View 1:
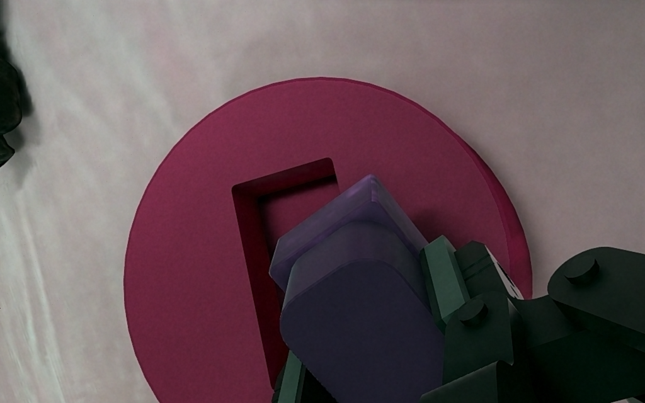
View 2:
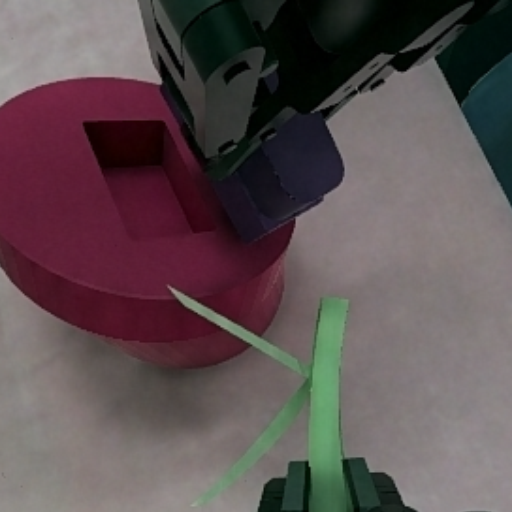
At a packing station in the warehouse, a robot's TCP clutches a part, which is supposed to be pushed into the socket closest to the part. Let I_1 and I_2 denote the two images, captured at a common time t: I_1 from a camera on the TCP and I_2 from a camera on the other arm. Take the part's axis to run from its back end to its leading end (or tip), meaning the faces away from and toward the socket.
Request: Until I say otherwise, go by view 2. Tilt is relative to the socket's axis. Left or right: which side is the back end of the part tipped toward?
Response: Right
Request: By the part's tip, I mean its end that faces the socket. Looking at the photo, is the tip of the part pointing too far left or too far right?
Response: It's pointing too far left.
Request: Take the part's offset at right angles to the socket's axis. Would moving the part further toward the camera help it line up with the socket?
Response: No
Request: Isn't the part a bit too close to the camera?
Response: Yes
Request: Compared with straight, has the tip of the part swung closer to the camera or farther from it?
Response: farther
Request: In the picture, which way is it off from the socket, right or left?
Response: right
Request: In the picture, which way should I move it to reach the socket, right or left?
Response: left
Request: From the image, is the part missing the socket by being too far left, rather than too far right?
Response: No
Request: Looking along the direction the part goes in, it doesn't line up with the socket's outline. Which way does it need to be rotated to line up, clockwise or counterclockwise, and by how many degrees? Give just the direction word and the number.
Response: clockwise 20.1
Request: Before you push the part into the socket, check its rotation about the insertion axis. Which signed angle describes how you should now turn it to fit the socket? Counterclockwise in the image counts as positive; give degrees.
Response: -20.1°
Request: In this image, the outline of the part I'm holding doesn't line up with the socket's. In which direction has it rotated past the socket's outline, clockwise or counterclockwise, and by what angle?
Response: Counterclockwise, 20.1°.
